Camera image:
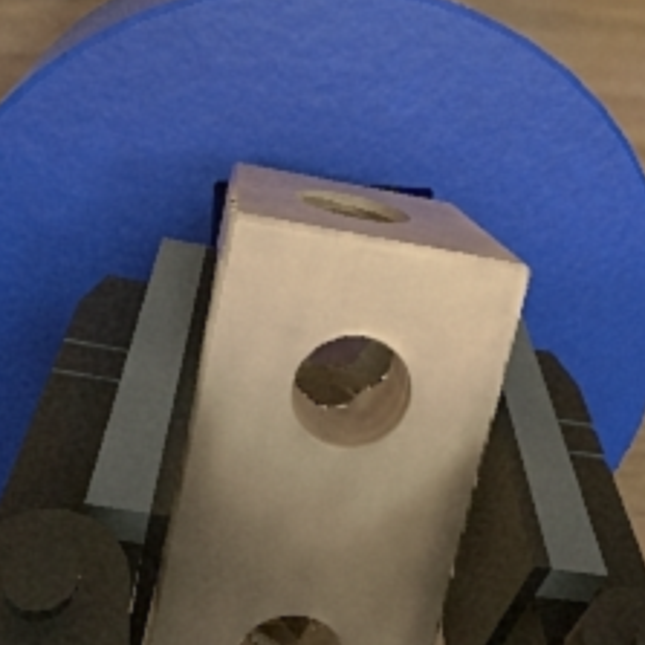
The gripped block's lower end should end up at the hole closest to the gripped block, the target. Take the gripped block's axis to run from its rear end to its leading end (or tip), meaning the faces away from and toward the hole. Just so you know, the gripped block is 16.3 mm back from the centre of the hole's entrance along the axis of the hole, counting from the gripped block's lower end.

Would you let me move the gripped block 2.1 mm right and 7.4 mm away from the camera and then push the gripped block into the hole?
No. Tilt the gripped block's rear end 10 degrees away from the camera, pivoting on its leading end. Turn it 8 degrees counterclockwise, as seen from its rear end. Then make that move, and push it straight in.
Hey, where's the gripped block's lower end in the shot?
(298, 399)
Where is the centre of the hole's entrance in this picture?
(308, 373)
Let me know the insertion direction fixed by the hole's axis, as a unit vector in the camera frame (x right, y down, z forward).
[-0.15, -0.34, 0.93]
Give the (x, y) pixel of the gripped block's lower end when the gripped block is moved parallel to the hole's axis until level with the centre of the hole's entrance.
(286, 336)
